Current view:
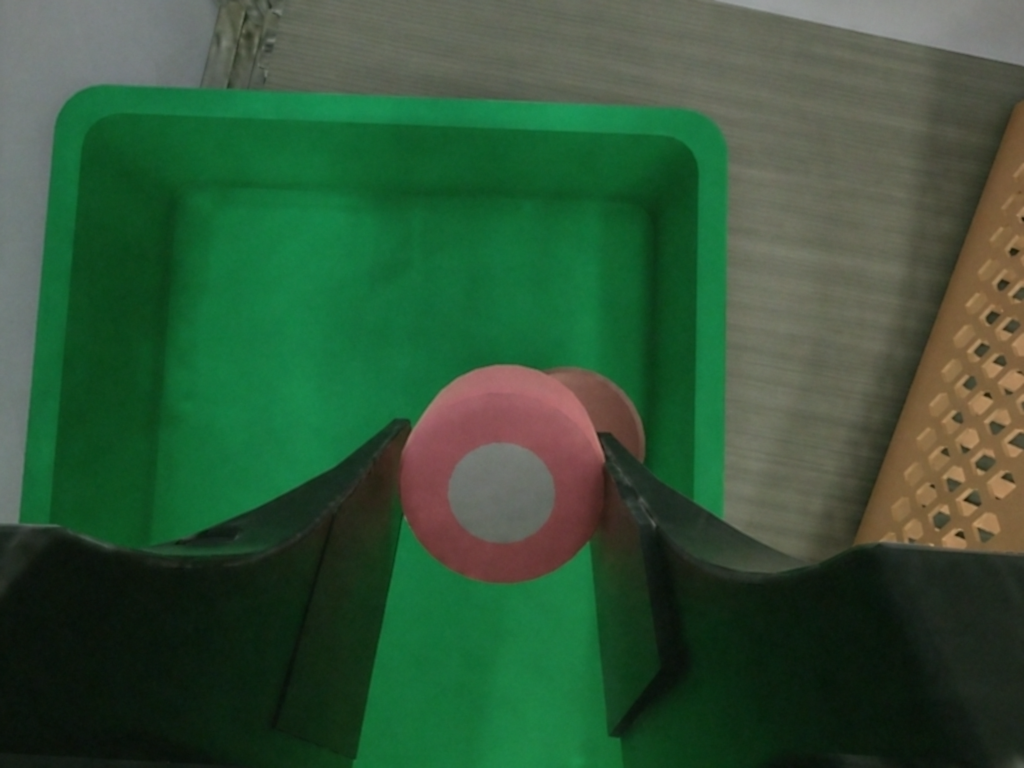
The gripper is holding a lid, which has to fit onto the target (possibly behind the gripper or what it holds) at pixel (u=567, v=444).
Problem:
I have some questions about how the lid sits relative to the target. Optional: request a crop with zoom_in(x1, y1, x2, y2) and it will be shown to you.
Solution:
zoom_in(280, 230, 780, 730)
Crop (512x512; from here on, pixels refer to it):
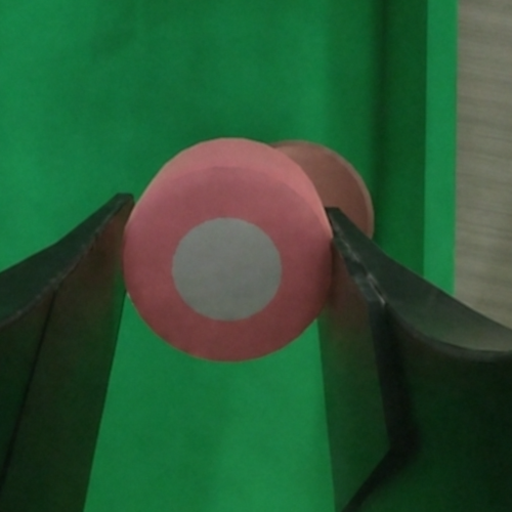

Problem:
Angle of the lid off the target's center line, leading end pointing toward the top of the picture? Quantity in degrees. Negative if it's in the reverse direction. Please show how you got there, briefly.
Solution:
Leading end at (231, 229)
20 mm back along its center line: (227, 260)
If it were straight, that would be at (232, 234)
The difference has a component of 26.8 px toward the bottom of the picture
At about 4.87 px/mm, that's 26.8 / 4.87 = 5.5 mm
Its rear end leans asin(5.5 / 20) = 16° that way, so its leading end points toward the top of the picture
Final answer: 16

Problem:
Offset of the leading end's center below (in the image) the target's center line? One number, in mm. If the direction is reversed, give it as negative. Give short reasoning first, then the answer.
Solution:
Leading end at (231, 229), target at (293, 220)
Gap along the axis ≈ 10.3 mm
Pushed straight on, it lands at (231, 227)
Its miss has a component of 7.0 px toward the bottom of the picture
Scale that way ≈ 3.91 px/mm
Offset = 7.0 / 3.91 = 1.8 mm
Final answer: 1.8

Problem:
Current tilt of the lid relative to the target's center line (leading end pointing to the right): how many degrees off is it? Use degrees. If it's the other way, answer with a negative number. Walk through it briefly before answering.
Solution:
Leading end at (231, 229)
20 mm back along its center line: (227, 260)
If it were straight, that would be at (232, 234)
The difference has a component of 4.1 px to the left
At about 4.84 px/mm, that's 4.1 / 4.84 = 0.8 mm
Its rear end leans asin(0.8 / 20) = 2° that way, so its leading end points to the right
Final answer: 2
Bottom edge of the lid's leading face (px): (232, 314)
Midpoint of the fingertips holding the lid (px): (232, 193)
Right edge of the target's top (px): (374, 220)
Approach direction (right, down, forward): [-0.01, 0.07, 1.00]
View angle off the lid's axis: 19 degrees
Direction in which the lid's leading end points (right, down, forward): [0.03, -0.21, 0.98]
